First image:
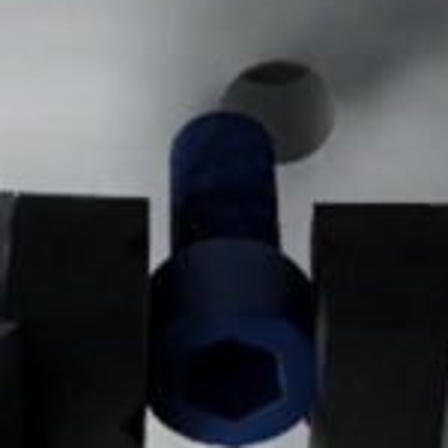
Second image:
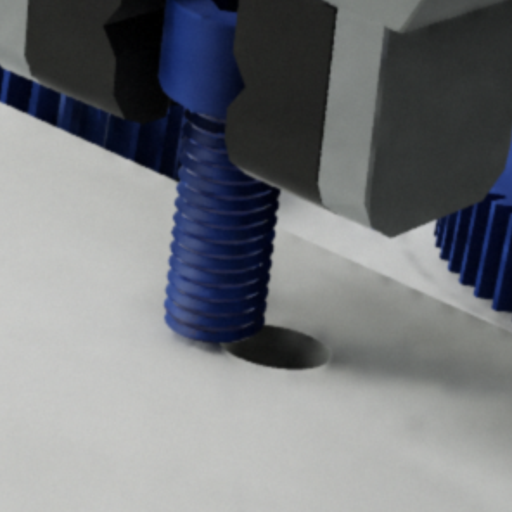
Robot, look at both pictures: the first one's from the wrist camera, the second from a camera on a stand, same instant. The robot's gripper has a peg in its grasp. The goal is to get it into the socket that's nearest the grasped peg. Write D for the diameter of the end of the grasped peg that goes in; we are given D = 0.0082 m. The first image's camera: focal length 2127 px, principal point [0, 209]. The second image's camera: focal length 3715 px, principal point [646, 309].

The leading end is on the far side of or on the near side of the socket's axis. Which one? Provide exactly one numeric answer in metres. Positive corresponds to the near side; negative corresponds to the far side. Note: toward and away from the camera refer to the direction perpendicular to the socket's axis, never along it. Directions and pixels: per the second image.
-0.0004

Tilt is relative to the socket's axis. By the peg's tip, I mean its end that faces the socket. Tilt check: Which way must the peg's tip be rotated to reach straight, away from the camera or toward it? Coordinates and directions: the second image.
The tip must be rotated 5.2° toward the camera.

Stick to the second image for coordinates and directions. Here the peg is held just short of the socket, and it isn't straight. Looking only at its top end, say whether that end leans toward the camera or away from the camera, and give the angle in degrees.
Toward the camera, 5.2°

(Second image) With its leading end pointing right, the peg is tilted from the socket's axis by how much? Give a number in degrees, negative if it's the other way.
2.9

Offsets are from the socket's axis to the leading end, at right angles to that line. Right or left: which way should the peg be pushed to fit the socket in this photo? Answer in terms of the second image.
It should be pushed to the right.

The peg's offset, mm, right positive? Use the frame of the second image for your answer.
-5.2 mm
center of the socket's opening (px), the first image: [278, 113]
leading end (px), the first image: [221, 150]
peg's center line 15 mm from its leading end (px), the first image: [225, 263]
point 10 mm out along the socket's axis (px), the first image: [282, 174]
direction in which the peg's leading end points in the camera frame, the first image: [0.06, -0.58, 0.81]
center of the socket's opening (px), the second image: [274, 345]
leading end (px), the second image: [213, 320]
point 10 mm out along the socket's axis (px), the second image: [295, 231]
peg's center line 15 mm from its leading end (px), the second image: [232, 152]
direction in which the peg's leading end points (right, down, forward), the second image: [-0.15, 0.89, 0.43]
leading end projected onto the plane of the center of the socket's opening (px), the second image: [211, 332]
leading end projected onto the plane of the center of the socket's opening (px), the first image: [221, 144]
